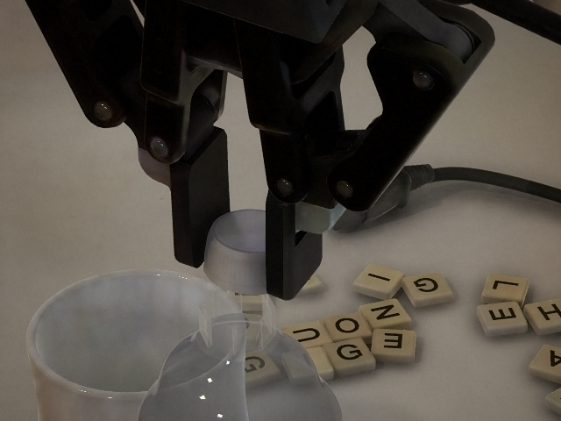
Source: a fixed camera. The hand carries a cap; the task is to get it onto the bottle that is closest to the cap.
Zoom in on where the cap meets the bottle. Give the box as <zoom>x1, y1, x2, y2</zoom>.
<zoom>160, 150, 370, 360</zoom>
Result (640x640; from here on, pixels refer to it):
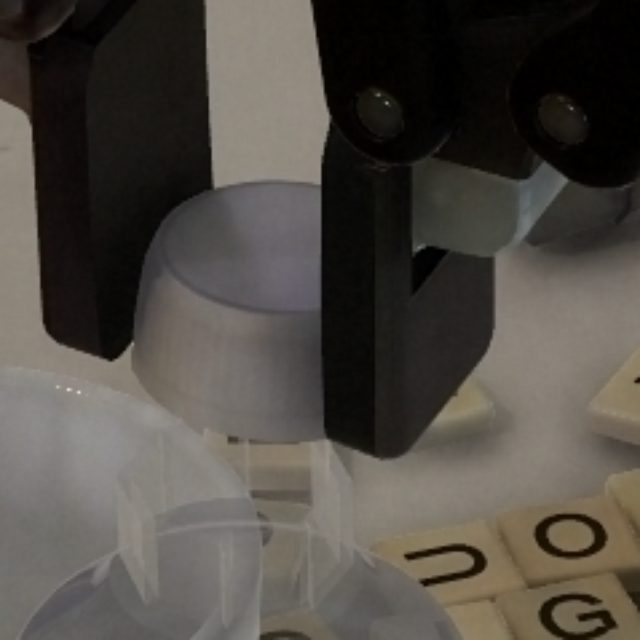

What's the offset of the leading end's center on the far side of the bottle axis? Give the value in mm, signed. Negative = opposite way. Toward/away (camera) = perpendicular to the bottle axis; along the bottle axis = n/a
6

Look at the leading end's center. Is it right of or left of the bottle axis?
Right

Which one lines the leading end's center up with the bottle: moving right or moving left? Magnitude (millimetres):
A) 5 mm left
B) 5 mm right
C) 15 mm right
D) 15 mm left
A

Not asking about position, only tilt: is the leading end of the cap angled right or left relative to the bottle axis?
Left
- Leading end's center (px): [278, 361]
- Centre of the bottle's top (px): [233, 477]
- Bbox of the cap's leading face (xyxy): [132, 283, 423, 442]
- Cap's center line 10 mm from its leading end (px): [282, 273]
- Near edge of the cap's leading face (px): [280, 443]
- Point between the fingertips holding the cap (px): [271, 345]
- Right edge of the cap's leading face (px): [423, 365]
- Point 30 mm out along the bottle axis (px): [225, 214]
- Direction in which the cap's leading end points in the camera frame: [-0.05, 0.85, 0.52]
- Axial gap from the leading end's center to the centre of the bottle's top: 9 mm
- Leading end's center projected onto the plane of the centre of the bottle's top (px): [280, 441]
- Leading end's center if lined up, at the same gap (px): [230, 397]
